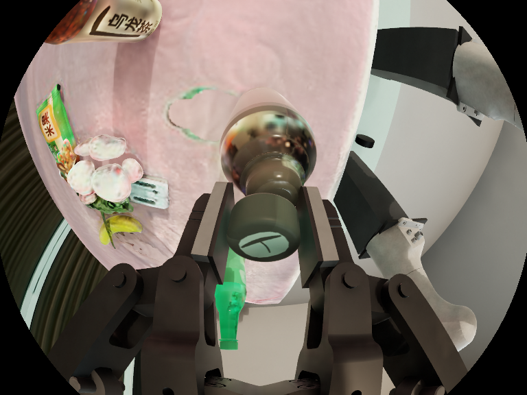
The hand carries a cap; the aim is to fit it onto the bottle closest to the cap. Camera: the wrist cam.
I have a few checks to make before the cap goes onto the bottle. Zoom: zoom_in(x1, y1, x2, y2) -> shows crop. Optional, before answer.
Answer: zoom_in(190, 130, 320, 260)
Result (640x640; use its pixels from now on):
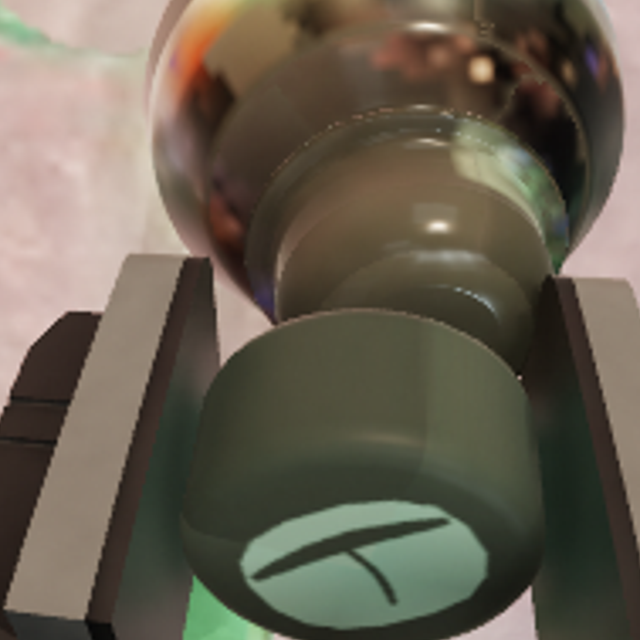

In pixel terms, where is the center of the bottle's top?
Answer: (424, 348)

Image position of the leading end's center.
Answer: (369, 427)

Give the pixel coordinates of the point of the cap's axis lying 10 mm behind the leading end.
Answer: (367, 517)

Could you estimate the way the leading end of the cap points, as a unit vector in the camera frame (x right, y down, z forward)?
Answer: [0.02, -0.66, 0.75]

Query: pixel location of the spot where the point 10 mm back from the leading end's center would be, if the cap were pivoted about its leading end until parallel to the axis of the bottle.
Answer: (378, 515)

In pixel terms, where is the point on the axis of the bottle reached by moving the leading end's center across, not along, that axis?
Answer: (429, 379)

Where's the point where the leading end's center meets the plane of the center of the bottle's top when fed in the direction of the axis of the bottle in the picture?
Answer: (366, 395)

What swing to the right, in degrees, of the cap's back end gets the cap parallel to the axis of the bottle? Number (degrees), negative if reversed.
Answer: 5

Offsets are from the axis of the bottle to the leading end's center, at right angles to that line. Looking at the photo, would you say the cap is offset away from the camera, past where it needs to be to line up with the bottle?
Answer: Yes

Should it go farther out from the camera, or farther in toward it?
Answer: Farther in toward the camera, 4.7 mm.

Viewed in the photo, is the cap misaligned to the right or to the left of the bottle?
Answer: Left
